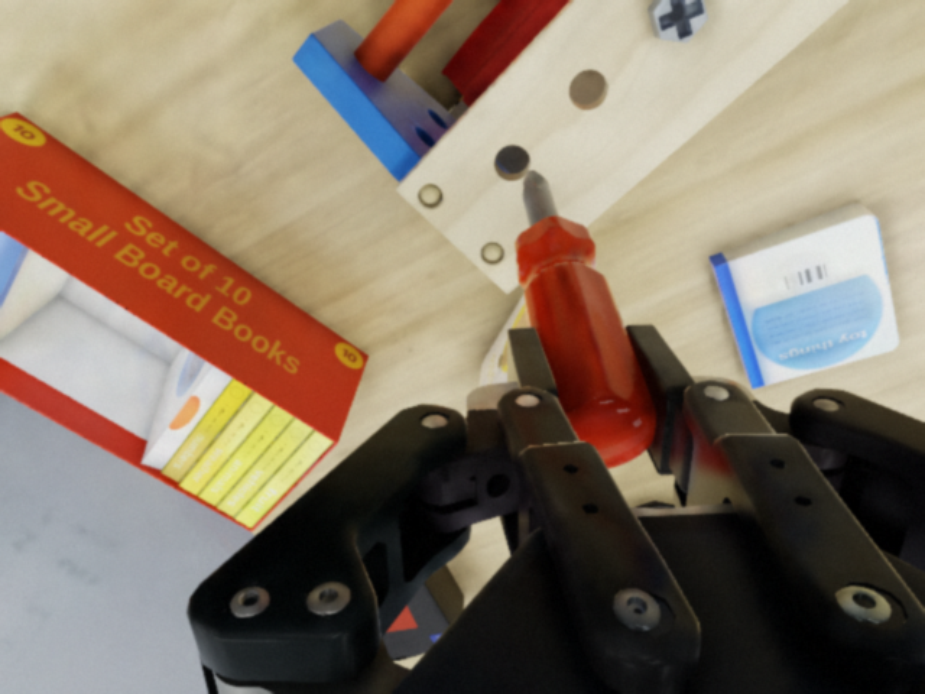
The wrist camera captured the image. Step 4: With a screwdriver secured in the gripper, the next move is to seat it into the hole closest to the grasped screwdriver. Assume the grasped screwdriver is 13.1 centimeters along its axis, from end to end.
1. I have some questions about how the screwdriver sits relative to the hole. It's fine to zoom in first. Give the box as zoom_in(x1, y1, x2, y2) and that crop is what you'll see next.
zoom_in(450, 90, 600, 240)
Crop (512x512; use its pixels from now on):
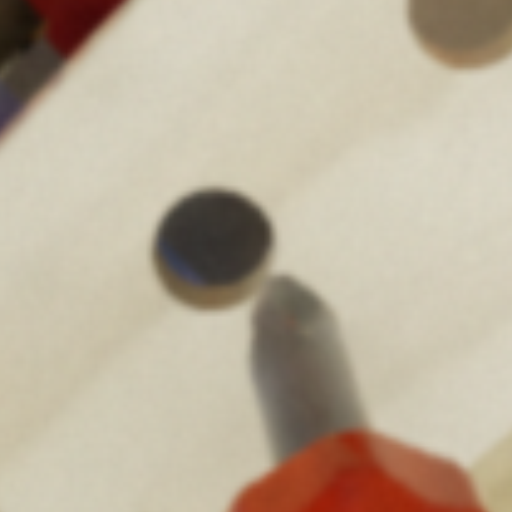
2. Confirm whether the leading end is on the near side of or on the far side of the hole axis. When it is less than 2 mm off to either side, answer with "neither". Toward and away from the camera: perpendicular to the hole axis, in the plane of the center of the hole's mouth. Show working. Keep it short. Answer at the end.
Leading end at (278, 289), hole at (214, 250)
Gap along the axis ≈ 30.0 mm
Pushed straight in, it lands at (275, 212)
Its miss has a component of 36.7 px to the near side
Scale that way ≈ 8.28 px/mm
Offset = 36.7 / 8.28 = 4.4 mm
Answer: Near side
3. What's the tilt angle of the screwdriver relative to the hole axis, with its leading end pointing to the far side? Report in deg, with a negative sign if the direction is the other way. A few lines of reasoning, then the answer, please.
Leading end at (278, 289)
30 mm back along its center line: (316, 425)
If it were straight, that would be at (283, 384)
The difference has a component of 44.0 px to the far side
At about 9.78 px/mm, that's 44.0 / 9.78 = 4.5 mm
Its tail end leans asin(4.5 / 30) = 9° that way, so its leading end points to the near side
Answer: -9
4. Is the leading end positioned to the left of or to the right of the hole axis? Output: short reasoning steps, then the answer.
Leading end at (278, 289), hole at (214, 250)
Gap along the axis ≈ 30.0 mm
Pushed straight in, it lands at (275, 212)
Its miss has a component of 61.0 px right
Scale that way ≈ 8.32 px/mm
Offset = 61.0 / 8.32 = 7.3 mm
Answer: Right
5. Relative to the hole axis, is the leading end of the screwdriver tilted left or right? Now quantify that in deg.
6 degrees left
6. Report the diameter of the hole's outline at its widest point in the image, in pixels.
122
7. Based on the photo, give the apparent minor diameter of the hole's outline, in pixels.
119
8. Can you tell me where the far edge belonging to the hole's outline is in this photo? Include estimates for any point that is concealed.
(215, 310)
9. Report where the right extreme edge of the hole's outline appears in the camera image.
(275, 248)
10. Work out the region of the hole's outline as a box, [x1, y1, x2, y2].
[153, 189, 275, 310]
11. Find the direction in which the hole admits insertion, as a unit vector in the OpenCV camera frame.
[0.07, -0.53, 0.85]
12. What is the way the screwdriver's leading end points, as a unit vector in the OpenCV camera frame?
[-0.04, -0.65, 0.76]
